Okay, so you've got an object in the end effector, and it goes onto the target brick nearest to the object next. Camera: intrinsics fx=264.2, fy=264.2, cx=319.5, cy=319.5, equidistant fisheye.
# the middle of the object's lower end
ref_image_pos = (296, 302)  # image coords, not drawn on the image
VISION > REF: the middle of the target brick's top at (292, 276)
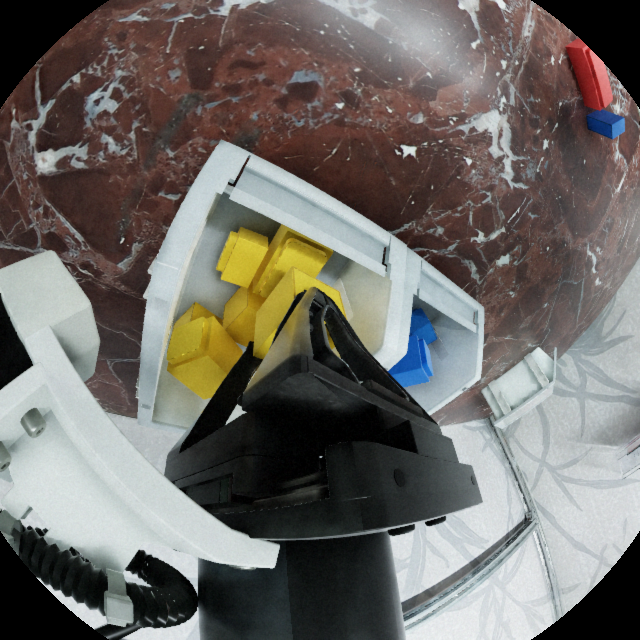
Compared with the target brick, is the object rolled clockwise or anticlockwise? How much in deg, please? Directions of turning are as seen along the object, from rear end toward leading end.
clockwise, 5°
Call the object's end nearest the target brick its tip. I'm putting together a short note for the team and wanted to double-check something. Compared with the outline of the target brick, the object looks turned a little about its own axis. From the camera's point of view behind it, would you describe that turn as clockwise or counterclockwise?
Clockwise
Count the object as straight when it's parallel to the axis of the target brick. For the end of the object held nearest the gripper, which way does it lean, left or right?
left
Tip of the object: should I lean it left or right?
Left.
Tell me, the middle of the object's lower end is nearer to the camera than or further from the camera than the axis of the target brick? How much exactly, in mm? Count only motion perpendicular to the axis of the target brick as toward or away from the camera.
further, 6 mm
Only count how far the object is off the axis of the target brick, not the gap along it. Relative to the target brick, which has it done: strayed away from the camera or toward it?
away
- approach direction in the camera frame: [-0.18, -0.69, 0.70]
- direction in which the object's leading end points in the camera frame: [-0.11, -0.70, 0.71]
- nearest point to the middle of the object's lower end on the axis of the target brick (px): (295, 294)
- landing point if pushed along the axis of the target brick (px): (293, 284)
